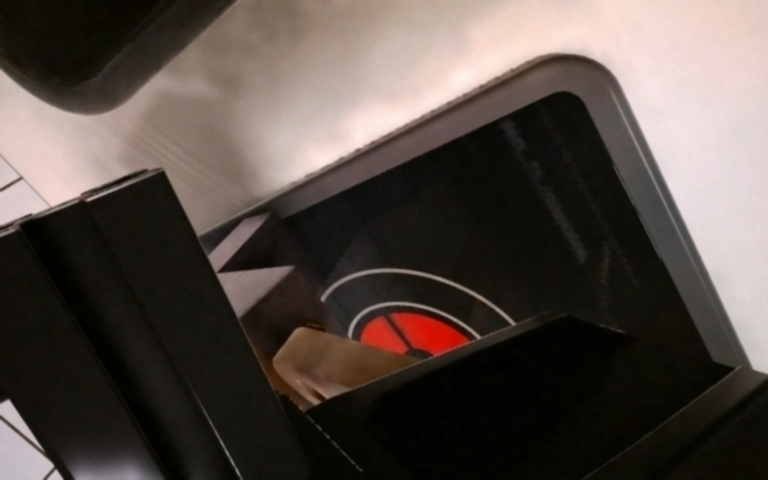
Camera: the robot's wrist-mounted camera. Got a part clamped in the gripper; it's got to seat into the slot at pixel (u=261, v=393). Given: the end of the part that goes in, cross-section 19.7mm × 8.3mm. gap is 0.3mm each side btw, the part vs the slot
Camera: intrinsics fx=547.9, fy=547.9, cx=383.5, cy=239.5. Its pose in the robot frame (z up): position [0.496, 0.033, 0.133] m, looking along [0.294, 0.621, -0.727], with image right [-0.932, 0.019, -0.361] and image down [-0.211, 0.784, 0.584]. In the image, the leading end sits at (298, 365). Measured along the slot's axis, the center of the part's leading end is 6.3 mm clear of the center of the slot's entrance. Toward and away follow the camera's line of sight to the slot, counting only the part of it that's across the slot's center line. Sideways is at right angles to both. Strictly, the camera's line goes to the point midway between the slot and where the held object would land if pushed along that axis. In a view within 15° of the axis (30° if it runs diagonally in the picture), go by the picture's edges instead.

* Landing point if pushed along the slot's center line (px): (284, 362)
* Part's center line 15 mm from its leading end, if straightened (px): (335, 374)
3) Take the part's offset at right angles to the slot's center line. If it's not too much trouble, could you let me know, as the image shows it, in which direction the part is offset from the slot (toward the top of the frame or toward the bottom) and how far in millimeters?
Toward the top of the frame, 7 mm
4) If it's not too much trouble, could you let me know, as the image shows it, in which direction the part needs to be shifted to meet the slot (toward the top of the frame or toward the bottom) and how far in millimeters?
Toward the bottom of the frame, 7 mm
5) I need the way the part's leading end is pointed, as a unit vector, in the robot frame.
[0.83, 0.45, -0.32]
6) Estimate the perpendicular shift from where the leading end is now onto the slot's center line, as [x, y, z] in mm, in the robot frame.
[1.7, 2.0, 7.4]
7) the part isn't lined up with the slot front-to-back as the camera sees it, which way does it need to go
forward, toward the camera
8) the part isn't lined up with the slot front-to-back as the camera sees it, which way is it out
back, away from the camera
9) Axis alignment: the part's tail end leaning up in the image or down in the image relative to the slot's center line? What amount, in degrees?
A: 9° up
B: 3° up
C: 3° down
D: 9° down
C
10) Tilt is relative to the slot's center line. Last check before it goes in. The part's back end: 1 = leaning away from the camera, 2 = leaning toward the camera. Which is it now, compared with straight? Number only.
1
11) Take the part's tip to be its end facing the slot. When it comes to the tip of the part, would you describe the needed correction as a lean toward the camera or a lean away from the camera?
Away
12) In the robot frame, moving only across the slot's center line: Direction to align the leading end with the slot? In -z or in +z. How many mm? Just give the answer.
+z, 7 mm
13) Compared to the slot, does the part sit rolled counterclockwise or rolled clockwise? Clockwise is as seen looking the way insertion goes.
Counterclockwise
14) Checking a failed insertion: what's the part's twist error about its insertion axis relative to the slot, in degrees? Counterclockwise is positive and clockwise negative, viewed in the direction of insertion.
8°
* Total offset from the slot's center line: 8 mm
